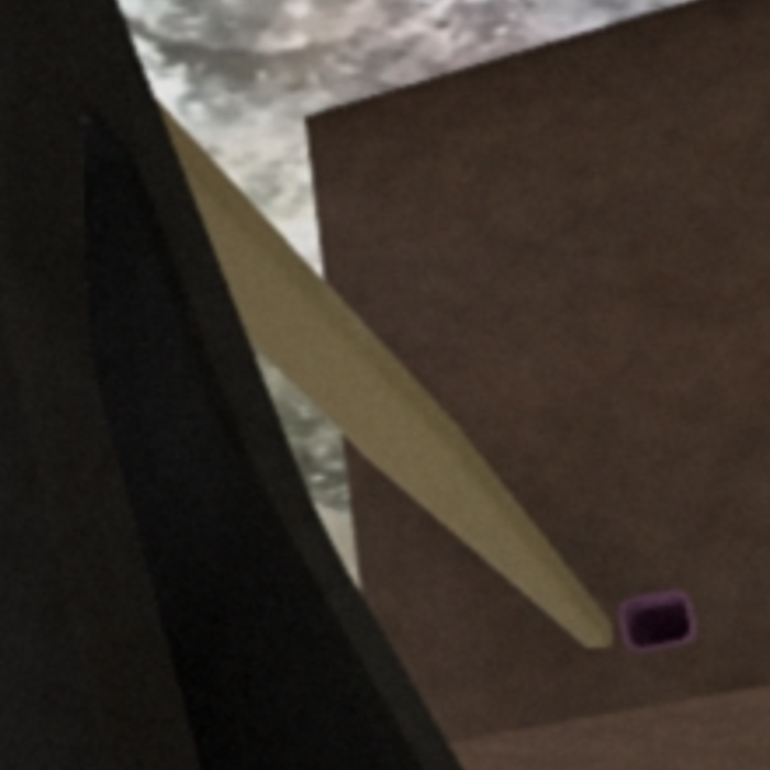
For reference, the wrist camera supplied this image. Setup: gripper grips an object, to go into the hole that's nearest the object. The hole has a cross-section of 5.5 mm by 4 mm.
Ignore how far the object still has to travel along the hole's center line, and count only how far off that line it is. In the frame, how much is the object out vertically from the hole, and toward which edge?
2.4 mm, toward the bottom edge

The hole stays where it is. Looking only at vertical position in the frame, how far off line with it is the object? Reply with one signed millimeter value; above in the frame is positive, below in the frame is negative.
-2.4 mm

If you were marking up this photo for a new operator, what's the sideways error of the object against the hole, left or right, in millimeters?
Left, 3.9 mm

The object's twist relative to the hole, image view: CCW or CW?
CW

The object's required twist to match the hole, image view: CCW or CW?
CCW
